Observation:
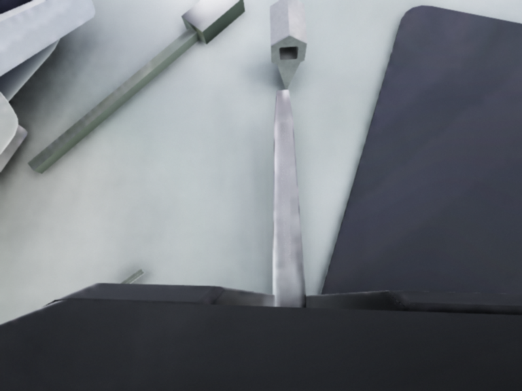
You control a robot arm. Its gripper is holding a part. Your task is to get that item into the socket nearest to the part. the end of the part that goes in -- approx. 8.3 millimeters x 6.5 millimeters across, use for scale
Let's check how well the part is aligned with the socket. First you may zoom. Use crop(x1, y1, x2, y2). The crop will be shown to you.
crop(220, 30, 350, 160)
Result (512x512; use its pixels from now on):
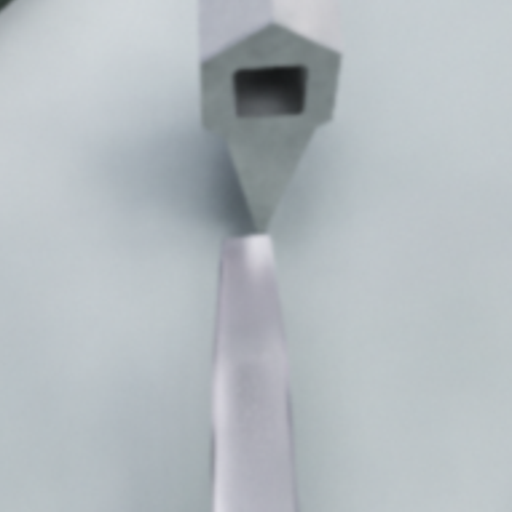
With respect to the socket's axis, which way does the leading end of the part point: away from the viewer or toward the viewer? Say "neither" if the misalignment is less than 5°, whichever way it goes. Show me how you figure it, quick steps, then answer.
If it were straight, the part would be seen about 52° from end-on
It's seen about 55° from end-on
Its tail end leans 55 - 52 = 3° away from the viewer, so its leading end points toward the viewer
So: neither
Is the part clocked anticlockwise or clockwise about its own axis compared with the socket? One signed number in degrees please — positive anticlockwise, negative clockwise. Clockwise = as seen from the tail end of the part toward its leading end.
+4
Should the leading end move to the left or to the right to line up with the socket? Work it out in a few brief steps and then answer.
Leading end at (246, 248), socket at (269, 92)
Gap along the axis ≈ 22.8 mm
Pushed straight in, it lands at (240, 95)
Its miss has a component of 28.9 px to the left
Scale that way ≈ 8.0 px/mm
Offset = 28.9 / 8.0 = 3.6 mm
So: right
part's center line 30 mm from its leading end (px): (254, 482)
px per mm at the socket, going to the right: 8.0
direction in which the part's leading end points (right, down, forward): [-0.01, -0.98, 0.21]
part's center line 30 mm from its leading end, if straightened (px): (256, 476)
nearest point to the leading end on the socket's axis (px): (276, 246)
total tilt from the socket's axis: 3°
